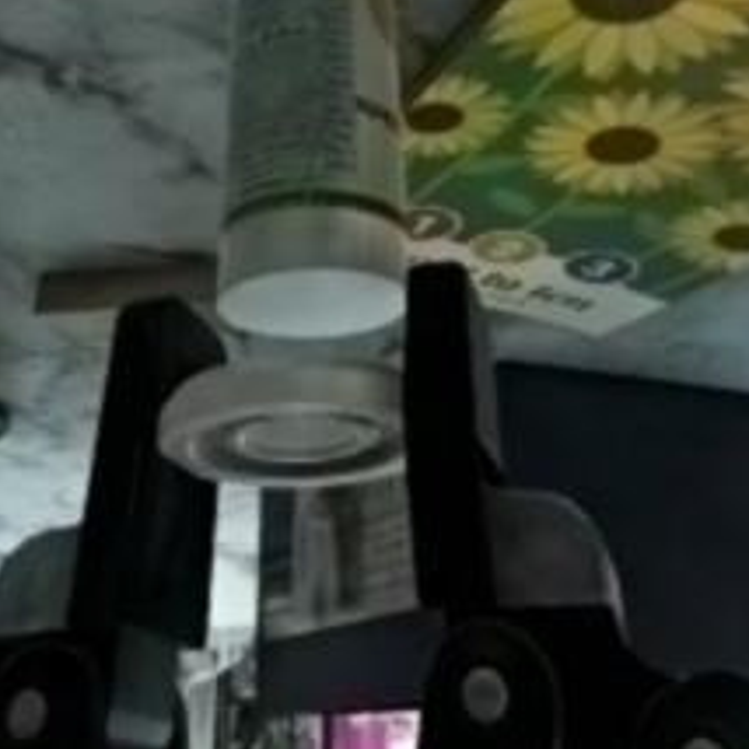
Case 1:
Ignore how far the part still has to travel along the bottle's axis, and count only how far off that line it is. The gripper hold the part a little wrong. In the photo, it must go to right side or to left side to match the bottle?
Right side

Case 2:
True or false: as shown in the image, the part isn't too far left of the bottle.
False

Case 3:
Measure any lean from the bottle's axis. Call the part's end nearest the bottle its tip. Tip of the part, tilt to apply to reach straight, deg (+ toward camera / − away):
3°

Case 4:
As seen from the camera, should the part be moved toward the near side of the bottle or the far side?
far

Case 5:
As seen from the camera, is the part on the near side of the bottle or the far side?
near

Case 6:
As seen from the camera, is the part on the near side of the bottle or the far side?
near
